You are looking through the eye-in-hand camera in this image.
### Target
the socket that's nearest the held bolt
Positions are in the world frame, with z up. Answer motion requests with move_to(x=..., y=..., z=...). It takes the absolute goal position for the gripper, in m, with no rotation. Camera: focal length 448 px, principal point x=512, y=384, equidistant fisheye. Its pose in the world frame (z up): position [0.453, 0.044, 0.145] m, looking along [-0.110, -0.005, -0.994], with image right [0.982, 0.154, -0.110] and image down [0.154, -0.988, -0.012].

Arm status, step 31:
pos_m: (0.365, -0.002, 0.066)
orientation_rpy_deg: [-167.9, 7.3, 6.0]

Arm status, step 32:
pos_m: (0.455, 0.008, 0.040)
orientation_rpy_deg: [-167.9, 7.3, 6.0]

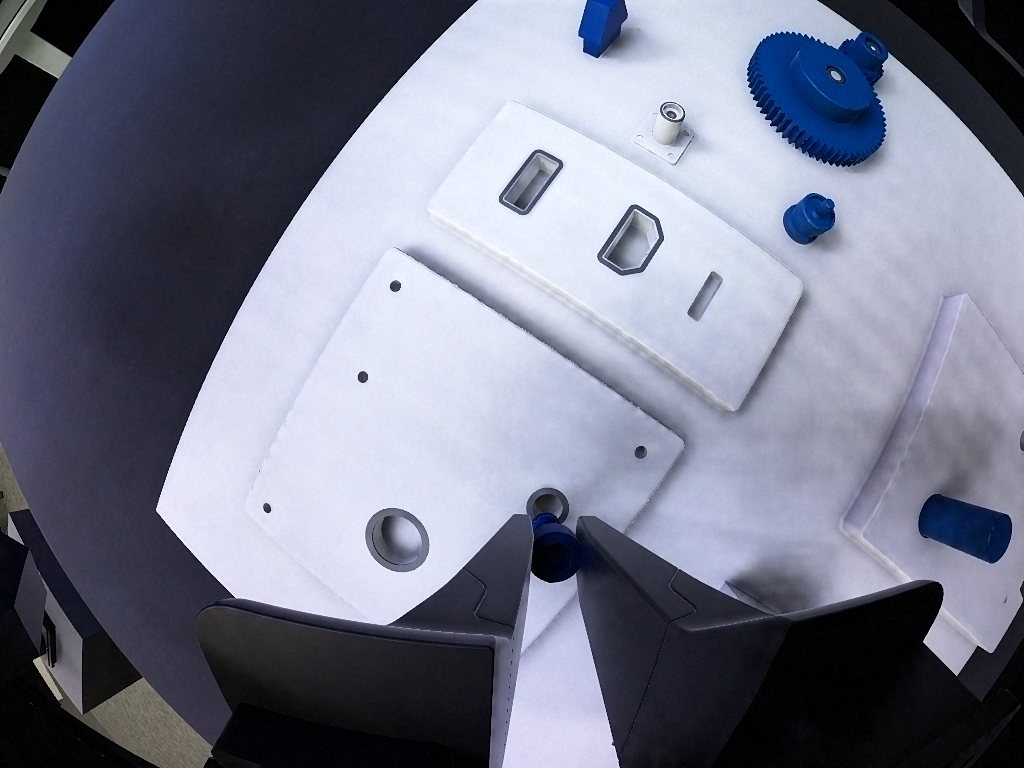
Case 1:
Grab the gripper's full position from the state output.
(0.455, 0.008, 0.040)

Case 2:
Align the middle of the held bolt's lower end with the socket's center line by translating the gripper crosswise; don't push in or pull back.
move_to(x=0.455, y=0.012, z=0.040)

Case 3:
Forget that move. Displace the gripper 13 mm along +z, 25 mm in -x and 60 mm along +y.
move_to(x=0.430, y=0.068, z=0.053)
